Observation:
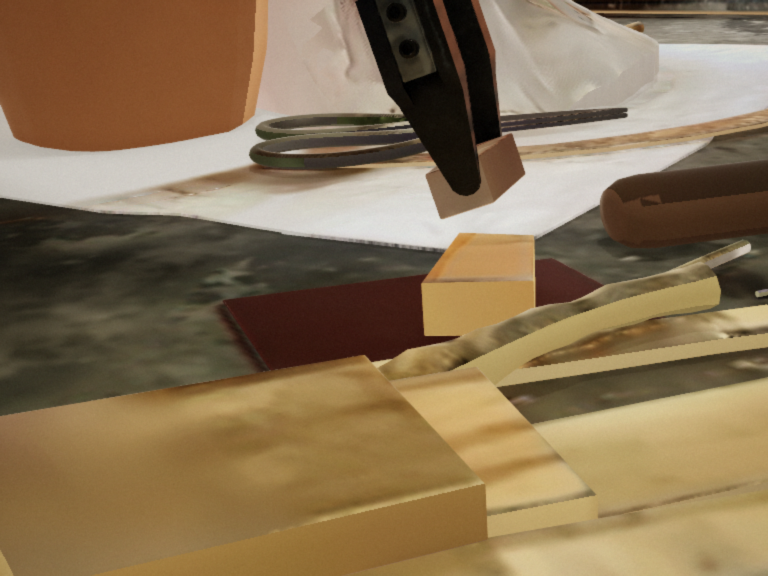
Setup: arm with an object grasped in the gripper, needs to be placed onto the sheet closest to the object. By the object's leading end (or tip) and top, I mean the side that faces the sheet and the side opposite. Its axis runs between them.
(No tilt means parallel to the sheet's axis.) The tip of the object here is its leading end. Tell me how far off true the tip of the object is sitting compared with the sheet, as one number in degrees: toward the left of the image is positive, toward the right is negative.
-16°

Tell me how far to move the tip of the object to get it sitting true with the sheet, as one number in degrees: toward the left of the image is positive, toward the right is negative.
16°

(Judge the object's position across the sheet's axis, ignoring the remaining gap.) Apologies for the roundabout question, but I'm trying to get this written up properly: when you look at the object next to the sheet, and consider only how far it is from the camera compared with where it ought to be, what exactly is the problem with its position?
It's too close to the camera

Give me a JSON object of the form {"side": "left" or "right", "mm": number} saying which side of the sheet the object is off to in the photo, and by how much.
{"side": "right", "mm": 15}

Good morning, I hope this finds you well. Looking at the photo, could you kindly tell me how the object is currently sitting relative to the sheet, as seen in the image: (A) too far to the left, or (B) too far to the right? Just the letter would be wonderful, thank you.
B

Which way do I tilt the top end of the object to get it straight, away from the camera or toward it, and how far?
Toward the camera, 7 degrees

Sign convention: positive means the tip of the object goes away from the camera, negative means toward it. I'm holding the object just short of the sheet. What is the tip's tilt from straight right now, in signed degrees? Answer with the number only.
-7
